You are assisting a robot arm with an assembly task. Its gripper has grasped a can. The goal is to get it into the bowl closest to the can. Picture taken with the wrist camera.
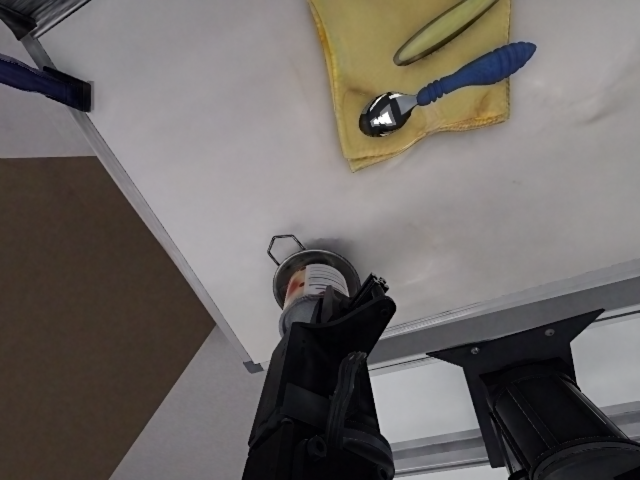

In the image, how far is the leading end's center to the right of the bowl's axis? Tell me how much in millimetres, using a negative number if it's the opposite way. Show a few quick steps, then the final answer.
Leading end at (317, 289), bowl at (316, 290)
Gap along the axis ≈ 6.4 mm
Pushed straight in, it lands at (317, 286)
Its miss has a component of 1.0 px right
Scale that way ≈ 0.9 px/mm
Offset = 1.0 / 0.9 = 1.1 mm
Answer: 1.1
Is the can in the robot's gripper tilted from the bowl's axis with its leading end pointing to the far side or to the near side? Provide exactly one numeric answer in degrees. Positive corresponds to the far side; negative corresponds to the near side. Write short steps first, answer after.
If it were straight, the can would be seen about 33° from end-on
It's seen about 35° from end-on
Its tail end leans 35 - 33 = 2° to the far side, so its leading end points to the near side
Answer: -2
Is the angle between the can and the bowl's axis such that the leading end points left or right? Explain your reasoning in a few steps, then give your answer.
Leading end at (317, 289)
10 mm back along its center line: (317, 295)
If it were straight, that would be at (316, 294)
The difference has a component of 0.7 px right
At about 0.96 px/mm, that's 0.7 / 0.96 = 0.7 mm
Its tail end leans asin(0.7 / 10) = 4° that way, so its leading end points left
Answer: Left
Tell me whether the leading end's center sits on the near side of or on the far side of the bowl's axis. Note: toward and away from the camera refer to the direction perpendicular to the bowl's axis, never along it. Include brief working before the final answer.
Leading end at (317, 289), bowl at (316, 290)
Gap along the axis ≈ 6.4 mm
Pushed straight in, it lands at (317, 286)
Its miss has a component of 4.0 px to the near side
Scale that way ≈ 0.77 px/mm
Offset = 4.0 / 0.77 = 5.2 mm
Answer: Near side
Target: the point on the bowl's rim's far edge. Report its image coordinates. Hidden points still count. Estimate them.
(312, 322)
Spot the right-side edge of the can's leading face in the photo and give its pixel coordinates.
(346, 292)
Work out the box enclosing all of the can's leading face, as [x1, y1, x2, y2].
[288, 263, 346, 313]
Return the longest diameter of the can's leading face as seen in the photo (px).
59 px
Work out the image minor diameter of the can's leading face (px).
49 px
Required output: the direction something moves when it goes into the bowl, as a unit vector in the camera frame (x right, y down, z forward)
[0.06, -0.35, 0.94]
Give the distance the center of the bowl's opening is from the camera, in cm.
25.7 cm
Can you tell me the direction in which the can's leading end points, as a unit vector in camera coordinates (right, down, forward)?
[-0.01, -0.38, 0.93]
